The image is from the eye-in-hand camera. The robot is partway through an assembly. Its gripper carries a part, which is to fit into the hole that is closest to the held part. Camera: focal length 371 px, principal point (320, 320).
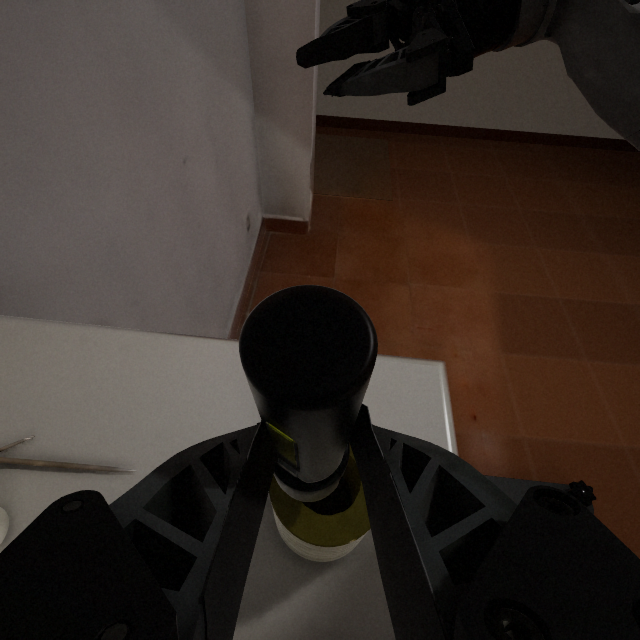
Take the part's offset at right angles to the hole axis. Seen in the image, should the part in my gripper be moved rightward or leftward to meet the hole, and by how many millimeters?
Rightward, 9.7 mm

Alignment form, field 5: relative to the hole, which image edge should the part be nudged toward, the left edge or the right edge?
Right edge

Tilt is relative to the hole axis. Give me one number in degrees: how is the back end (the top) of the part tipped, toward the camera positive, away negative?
+6.7°

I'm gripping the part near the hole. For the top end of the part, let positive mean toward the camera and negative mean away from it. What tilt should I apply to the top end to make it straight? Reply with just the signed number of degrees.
-6.7

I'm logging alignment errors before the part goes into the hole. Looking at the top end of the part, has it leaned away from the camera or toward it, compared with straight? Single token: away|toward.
toward

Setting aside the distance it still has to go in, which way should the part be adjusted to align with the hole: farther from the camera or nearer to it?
Farther
